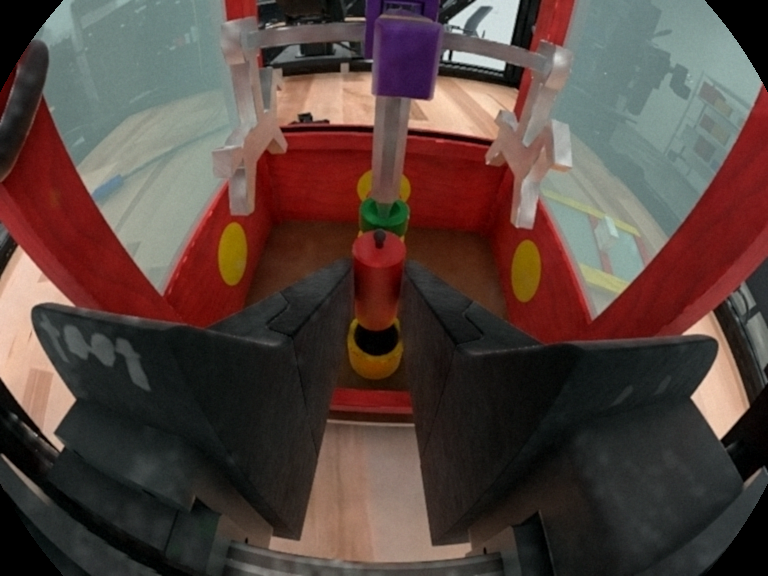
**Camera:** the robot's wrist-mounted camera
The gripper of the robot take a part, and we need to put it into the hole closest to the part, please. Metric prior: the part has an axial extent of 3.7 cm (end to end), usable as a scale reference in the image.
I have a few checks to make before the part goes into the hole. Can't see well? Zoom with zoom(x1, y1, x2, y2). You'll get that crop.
zoom(270, 200, 460, 390)
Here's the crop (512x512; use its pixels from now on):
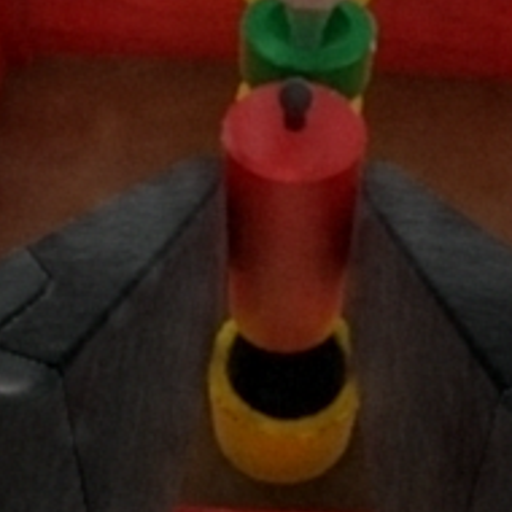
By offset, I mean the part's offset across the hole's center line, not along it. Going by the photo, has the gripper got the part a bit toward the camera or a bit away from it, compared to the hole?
A bit away from the camera, 7 mm.
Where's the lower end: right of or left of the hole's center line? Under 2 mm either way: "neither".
neither
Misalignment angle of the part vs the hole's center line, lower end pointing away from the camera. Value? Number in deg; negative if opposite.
-3.0
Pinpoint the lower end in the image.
(285, 307)
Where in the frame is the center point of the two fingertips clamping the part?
(289, 206)
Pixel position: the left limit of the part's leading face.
(230, 303)
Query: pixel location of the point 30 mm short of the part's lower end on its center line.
(293, 138)
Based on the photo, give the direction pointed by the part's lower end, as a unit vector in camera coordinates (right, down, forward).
[-0.05, 0.62, 0.78]
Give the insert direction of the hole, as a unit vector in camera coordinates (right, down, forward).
[-0.06, 0.58, 0.81]
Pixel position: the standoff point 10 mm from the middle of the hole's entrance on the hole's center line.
(290, 326)
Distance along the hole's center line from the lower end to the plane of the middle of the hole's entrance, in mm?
3 mm
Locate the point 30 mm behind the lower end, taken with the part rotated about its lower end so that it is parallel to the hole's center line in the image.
(296, 150)
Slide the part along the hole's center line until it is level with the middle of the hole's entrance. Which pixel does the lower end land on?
(284, 319)
